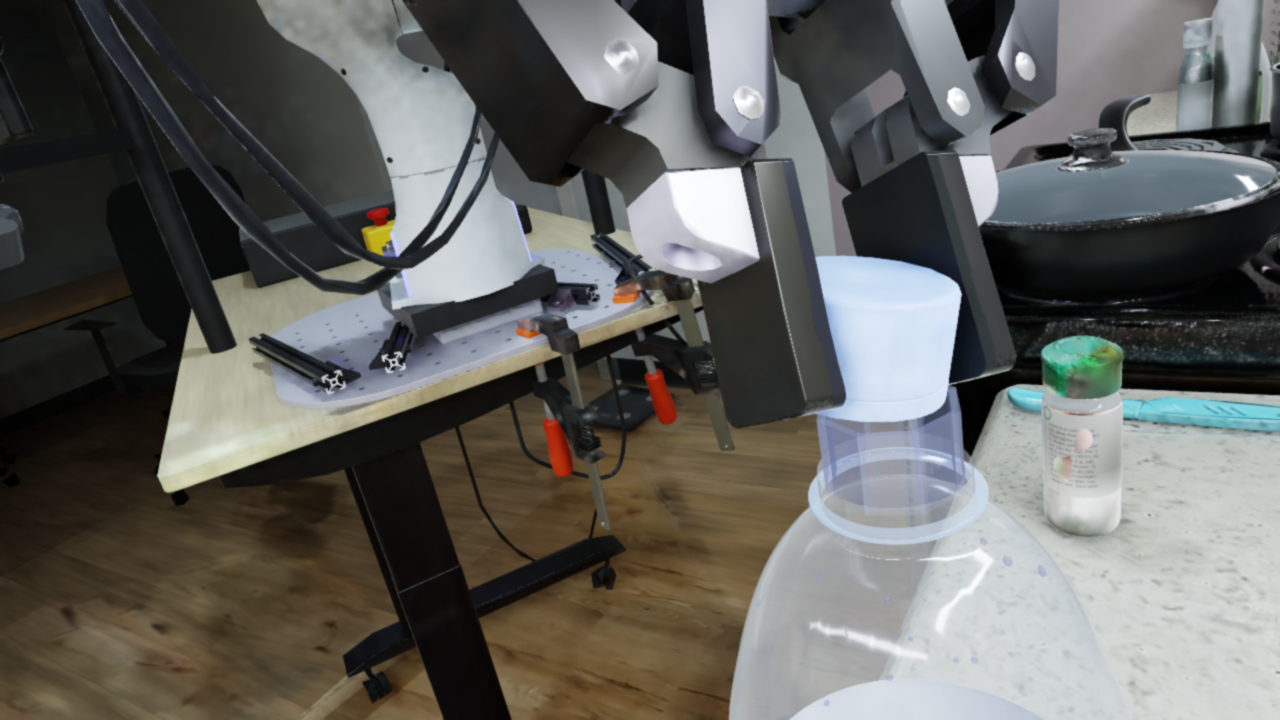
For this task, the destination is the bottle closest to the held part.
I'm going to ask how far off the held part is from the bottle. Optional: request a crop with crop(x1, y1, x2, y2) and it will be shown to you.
crop(640, 190, 1050, 600)
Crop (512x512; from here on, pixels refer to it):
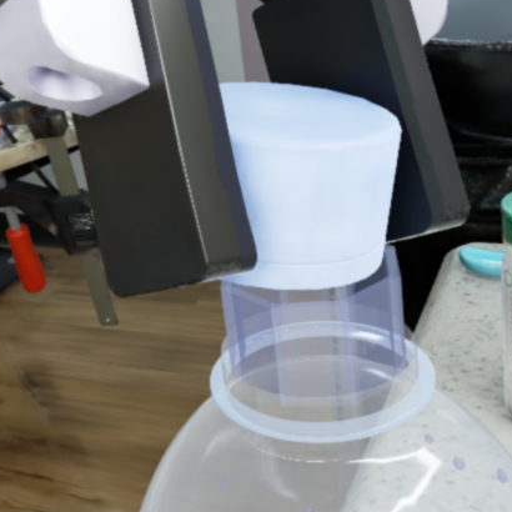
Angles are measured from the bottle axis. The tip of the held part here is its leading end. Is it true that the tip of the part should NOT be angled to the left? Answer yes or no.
yes
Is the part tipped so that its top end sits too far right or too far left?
right
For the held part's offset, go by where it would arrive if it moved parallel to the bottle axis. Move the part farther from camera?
Yes
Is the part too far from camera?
No
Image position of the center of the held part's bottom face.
(263, 242)
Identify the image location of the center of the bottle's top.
(307, 267)
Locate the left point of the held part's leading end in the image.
(150, 231)
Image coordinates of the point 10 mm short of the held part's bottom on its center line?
(272, 171)
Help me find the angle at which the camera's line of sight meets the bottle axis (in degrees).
64
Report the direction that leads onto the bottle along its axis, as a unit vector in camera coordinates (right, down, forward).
[0.20, 0.92, 0.35]
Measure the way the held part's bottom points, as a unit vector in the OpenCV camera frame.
[-0.02, 0.93, 0.36]
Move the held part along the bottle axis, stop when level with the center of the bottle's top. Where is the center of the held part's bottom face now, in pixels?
(267, 280)
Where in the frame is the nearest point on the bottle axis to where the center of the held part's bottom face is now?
(304, 229)
